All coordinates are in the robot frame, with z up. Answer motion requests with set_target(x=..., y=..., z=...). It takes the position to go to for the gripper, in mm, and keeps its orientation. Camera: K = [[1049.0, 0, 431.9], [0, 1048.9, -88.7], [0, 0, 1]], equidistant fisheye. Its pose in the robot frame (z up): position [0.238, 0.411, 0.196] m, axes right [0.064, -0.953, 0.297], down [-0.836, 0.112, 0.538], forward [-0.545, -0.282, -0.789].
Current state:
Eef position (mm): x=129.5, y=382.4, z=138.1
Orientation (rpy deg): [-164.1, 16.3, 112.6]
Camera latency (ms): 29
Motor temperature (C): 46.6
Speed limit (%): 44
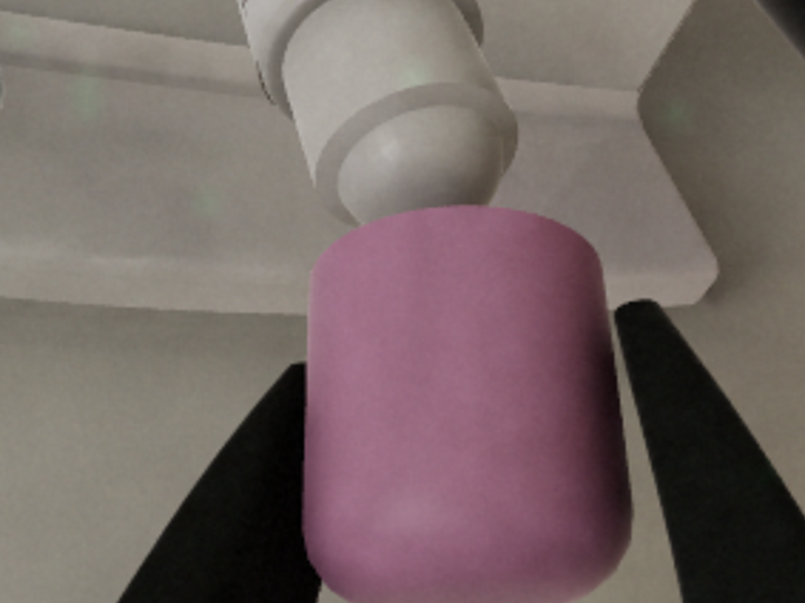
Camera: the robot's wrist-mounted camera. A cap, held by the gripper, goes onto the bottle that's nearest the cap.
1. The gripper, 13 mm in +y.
set_target(x=129.5, y=395.4, z=138.1)
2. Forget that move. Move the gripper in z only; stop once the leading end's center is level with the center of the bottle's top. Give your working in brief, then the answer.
Now at x=129.5, y=382.4, z=138.1
Move by x=0.0, y=0.0, z=-12.5
x: 129.5 + 0.0 = 129.5
y: 382.4 + 0.0 = 382.4
z: 138.1 - 12.5 = 125.6
So: set_target(x=129.5, y=382.4, z=125.6)
